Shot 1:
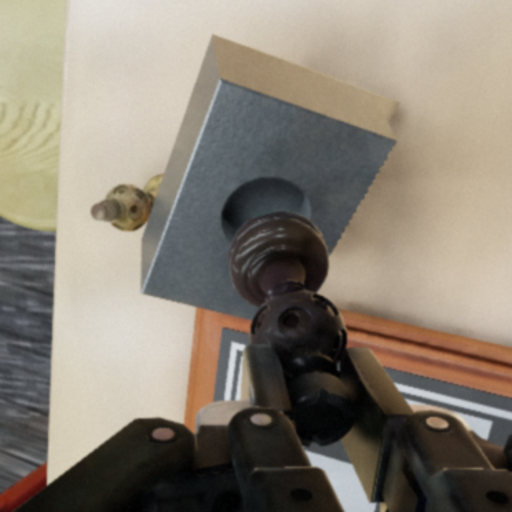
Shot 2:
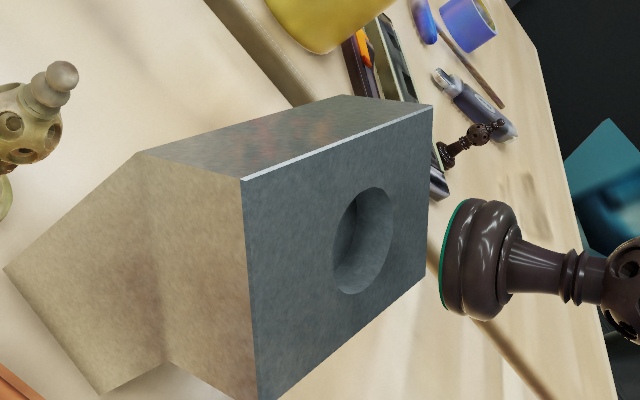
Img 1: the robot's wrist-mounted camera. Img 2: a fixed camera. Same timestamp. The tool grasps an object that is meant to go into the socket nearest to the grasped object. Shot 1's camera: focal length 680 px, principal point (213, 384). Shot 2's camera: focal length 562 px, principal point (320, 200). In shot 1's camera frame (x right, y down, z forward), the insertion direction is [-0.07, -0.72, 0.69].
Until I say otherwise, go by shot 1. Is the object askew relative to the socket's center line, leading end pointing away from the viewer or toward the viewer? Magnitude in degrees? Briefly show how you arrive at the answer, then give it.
If it were straight, the object would be seen about 37° from end-on
It's seen about 30° from end-on
Its back end leans 37 - 30 = 7° toward the viewer, so its leading end points away from the viewer
=> away, 7°

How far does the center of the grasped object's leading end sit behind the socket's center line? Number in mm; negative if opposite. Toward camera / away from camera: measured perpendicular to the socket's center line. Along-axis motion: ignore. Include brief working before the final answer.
Shot 1: leading end at (275, 252), socket at (265, 217)
Shot 2: leading end at (459, 254), socket at (364, 241)
Let g be the gap along the axis, d the offset away from shot 1's camera, and s the offset to the right in shot 1
s ≈ 0.7 mm
In shot 1 it looks 11.1 mm out along the axis: 0.55 g + 0.83 d = 11.1
In shot 2 it looks 24.4 mm out along the axis: 0.87 g - 0.22 d + 0.45 s = 24.4
Solving: g = 26.6 mm, d = -4.3 mm
=> -4.3
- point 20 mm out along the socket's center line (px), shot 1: (273, 251)
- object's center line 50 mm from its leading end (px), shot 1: (299, 349)
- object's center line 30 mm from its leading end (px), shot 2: (584, 277)
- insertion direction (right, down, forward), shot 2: [-0.79, -0.21, 0.58]
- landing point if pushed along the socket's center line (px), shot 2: (372, 230)
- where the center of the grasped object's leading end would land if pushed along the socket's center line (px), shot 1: (265, 206)

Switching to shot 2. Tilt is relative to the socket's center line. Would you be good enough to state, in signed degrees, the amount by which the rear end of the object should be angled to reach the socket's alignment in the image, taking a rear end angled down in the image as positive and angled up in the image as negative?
+5°

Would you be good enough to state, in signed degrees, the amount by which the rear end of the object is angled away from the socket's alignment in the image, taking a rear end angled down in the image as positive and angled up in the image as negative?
-5°
